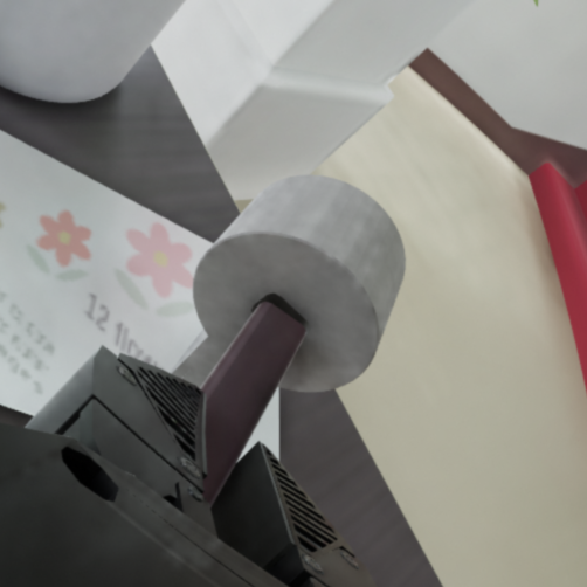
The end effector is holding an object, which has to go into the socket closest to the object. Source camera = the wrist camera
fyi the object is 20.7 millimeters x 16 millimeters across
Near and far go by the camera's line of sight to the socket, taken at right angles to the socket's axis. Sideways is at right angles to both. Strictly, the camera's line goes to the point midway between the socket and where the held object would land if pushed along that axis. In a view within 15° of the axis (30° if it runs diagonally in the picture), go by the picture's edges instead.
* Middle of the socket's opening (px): [280, 319]
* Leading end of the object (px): [276, 327]
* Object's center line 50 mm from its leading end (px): [224, 411]
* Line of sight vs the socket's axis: 44°
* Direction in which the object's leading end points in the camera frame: [0.36, -0.34, 0.87]
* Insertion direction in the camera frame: [0.41, -0.43, 0.80]
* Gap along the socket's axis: 5.6 mm
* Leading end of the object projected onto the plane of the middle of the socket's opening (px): [281, 318]
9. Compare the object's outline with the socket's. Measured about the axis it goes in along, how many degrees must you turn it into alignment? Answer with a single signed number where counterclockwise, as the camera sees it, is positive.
-11 degrees
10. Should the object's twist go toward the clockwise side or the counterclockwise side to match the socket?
clockwise
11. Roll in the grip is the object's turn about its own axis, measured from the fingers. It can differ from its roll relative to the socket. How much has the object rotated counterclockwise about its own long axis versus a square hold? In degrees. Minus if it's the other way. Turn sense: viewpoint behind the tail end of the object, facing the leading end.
9
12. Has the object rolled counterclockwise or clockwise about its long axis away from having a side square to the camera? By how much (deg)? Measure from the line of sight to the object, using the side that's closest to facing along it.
Clockwise, 6°
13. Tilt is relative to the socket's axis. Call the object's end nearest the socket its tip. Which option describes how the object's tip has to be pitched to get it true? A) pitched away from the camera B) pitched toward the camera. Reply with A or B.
B
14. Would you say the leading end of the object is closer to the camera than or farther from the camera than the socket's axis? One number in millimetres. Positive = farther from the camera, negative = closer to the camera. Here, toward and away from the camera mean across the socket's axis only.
-0.8
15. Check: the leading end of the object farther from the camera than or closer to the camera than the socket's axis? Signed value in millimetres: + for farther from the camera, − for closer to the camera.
-0.8
